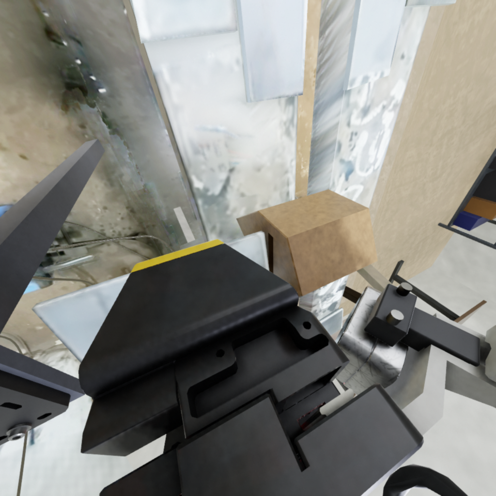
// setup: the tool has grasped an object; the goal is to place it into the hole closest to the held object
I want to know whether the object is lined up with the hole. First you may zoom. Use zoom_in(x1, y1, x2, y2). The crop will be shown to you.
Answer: zoom_in(50, 140, 330, 420)
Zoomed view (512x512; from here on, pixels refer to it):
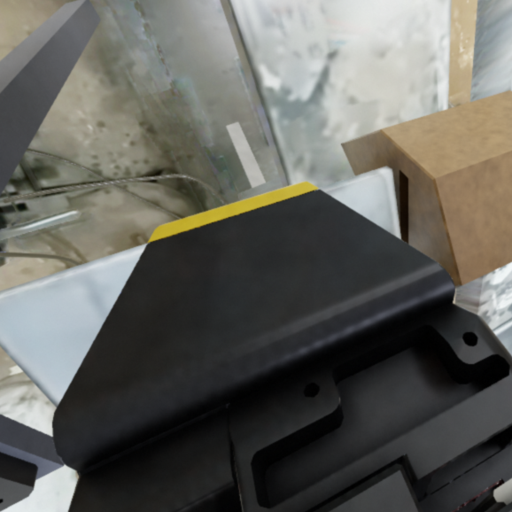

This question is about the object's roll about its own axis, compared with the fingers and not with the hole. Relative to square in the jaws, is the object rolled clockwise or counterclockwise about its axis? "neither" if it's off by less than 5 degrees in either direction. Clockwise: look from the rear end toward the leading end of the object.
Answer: counterclockwise

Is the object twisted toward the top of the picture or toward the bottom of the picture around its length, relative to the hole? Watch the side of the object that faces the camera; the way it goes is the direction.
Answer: up

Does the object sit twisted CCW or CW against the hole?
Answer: It sits twisted 13.6° CCW.

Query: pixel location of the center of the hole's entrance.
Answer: (404, 219)

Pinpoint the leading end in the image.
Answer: (396, 215)

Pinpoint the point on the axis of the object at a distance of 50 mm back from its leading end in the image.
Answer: (269, 264)

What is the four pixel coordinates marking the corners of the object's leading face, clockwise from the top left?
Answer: (386, 165), (392, 169), (406, 261), (400, 255)

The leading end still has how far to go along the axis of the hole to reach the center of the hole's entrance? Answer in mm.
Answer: 1 mm

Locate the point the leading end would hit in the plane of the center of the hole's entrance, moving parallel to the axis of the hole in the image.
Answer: (399, 214)

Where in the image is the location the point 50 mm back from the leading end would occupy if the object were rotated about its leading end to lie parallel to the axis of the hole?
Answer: (269, 264)
